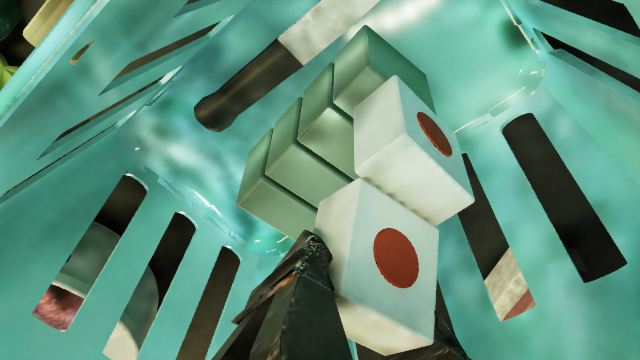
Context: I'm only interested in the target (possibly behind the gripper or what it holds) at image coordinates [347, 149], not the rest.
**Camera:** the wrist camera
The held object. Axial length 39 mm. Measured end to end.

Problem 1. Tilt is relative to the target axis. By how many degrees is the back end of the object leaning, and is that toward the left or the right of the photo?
9°, toward the left.
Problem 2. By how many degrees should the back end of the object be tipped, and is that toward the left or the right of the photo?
9°, toward the right.
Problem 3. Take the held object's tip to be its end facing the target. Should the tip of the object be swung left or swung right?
It should be swung left.
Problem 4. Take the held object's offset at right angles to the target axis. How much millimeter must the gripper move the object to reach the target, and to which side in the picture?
10.1 mm to the left
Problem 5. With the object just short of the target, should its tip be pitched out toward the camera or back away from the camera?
Back away from the camera
